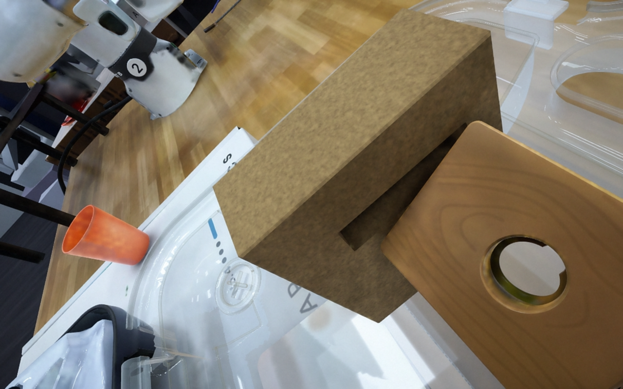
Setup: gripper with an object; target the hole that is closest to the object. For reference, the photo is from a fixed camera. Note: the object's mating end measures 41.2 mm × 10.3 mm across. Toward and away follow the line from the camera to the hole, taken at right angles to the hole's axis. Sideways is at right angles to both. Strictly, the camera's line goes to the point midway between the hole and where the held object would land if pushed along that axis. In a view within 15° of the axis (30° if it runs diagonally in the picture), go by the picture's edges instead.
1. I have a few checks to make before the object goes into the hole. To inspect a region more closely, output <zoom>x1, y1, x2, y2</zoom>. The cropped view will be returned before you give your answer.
<zoom>253, 19, 623, 389</zoom>
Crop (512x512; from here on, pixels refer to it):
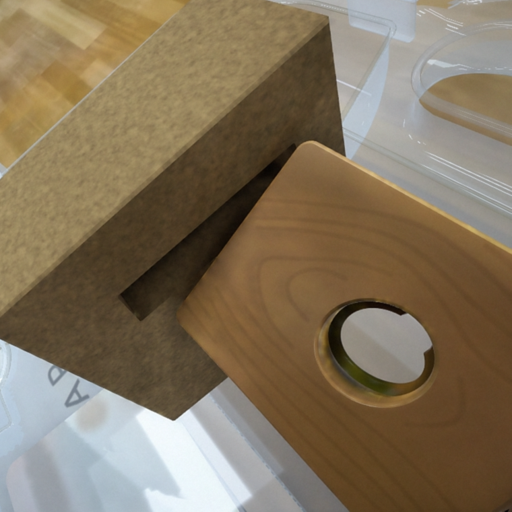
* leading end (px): (236, 237)
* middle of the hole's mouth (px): (211, 238)
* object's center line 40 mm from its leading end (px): (459, 416)
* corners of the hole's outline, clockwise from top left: (113, 299), (294, 142), (304, 181), (140, 321)
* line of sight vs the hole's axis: 57°
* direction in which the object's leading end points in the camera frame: [-0.54, -0.61, 0.59]
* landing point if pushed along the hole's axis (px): (225, 228)

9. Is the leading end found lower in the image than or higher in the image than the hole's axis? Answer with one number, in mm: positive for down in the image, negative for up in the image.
-3.2

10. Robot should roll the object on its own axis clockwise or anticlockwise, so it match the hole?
clockwise

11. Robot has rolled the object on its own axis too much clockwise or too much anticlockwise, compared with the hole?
anticlockwise

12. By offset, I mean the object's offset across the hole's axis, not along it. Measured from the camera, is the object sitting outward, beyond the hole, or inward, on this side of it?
Outward

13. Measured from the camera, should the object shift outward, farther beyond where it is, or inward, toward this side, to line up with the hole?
Inward

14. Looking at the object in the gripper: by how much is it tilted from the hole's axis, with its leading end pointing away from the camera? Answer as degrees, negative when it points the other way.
-9

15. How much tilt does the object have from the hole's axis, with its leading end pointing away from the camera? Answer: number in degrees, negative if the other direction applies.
-9
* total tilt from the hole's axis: 9°
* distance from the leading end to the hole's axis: 3.4 mm
